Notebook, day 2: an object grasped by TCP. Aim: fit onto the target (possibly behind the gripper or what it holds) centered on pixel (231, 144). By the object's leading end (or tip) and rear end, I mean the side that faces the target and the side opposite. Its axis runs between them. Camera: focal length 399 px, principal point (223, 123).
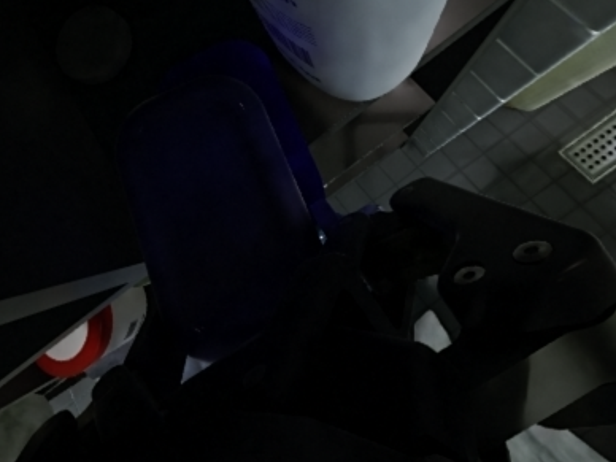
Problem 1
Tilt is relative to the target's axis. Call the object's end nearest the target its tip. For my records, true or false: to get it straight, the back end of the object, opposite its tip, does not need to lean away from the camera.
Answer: False
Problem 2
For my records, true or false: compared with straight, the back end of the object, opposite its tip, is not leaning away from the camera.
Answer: True
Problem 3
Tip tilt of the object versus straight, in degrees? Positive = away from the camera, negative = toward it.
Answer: +6°
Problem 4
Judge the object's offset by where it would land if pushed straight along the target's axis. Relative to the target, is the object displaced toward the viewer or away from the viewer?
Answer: Toward the viewer
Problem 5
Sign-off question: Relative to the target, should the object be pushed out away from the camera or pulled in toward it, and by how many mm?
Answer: Out away from the camera, 11.3 mm
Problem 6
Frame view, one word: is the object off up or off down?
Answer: down
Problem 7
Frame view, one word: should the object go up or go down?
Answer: up
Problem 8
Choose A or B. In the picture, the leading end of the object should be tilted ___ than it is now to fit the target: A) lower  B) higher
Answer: B
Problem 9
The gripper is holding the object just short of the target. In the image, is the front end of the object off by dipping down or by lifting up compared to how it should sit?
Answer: down
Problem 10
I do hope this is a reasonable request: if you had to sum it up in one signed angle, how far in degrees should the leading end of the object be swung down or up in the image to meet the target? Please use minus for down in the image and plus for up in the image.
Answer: +2°
